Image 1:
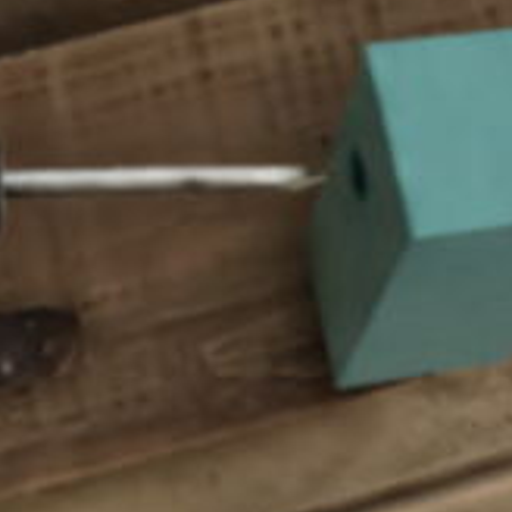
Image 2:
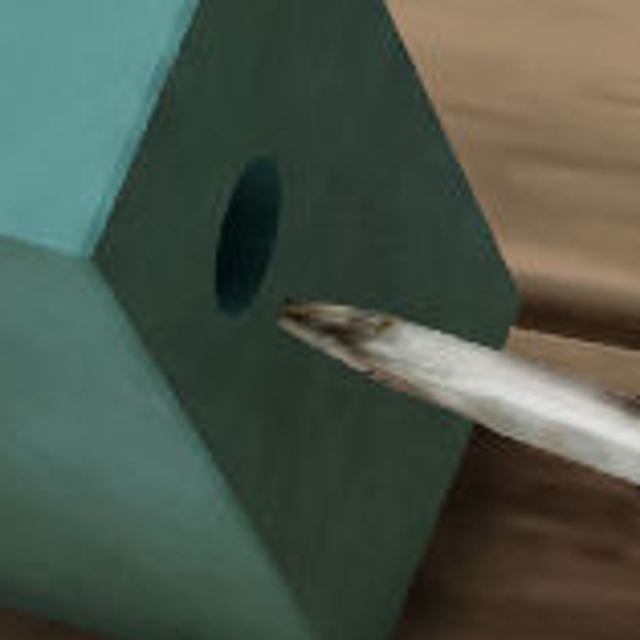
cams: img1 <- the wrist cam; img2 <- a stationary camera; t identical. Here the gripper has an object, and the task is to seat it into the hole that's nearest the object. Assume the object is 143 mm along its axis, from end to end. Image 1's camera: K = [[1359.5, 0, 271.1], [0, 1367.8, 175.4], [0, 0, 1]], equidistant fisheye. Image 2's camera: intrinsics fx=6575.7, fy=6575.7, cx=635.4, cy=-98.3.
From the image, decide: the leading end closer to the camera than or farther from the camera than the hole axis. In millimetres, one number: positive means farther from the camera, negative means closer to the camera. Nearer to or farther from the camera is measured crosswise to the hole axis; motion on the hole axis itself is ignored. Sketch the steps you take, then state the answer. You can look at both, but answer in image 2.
Image 2: leading end at (282, 311), hole at (248, 236)
Image 1: leading end at (338, 176), hole at (358, 176)
Let g be the gap along the axis, d the offset away from image 2's camera, and s the offset downward in image 2
s ≈ 3.7 mm
In image 2 it looks 3.1 mm out along the axis: 0.94 g + 0.34 d = 3.1
In image 1 it looks -0.4 mm across the axis (down is positive): 0.68 d - 0.74 s = -0.4
Solving: g = 2.1 mm, d = 3.4 mm
Final answer: 3.4
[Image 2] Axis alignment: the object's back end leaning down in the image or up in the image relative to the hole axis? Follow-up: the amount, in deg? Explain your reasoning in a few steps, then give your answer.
Leading end at (282, 311)
10 mm back along its center line: (432, 367)
If it were straight, that would be at (440, 355)
The difference has a component of 14.0 px down in the image
At about 17.46 px/mm, that's 14.0 / 17.46 = 0.8 mm
Its back end leans asin(0.8 / 10) = 5° that way, so its leading end points up in the image
Final answer: down, 5°
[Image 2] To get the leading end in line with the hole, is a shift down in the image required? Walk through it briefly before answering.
Leading end at (282, 311), hole at (248, 236)
Gap along the axis ≈ 2.0 mm
Pushed straight in, it lands at (250, 302)
Its miss has a component of 63.4 px down in the image
Scale that way ≈ 17.34 px/mm
Offset = 63.4 / 17.34 = 3.7 mm
Final answer: no
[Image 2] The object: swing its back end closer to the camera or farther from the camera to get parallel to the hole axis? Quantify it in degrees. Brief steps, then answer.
Leading end at (282, 311)
10 mm back along its center line: (432, 367)
If it were straight, that would be at (440, 355)
The difference has a component of 3.8 px closer to the camera
At about 5.39 px/mm, that's 3.8 / 5.39 = 0.7 mm
Its back end leans asin(0.7 / 10) = 4° that way, so its leading end points farther from the camera
Final answer: farther, 4°
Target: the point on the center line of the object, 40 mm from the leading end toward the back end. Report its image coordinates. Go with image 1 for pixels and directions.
(82, 182)
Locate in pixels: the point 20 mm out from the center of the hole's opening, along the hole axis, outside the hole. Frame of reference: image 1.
(230, 193)
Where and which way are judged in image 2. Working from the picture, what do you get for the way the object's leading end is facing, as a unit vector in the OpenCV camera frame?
[-0.88, -0.30, 0.37]
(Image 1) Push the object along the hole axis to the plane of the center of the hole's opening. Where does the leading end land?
(351, 175)
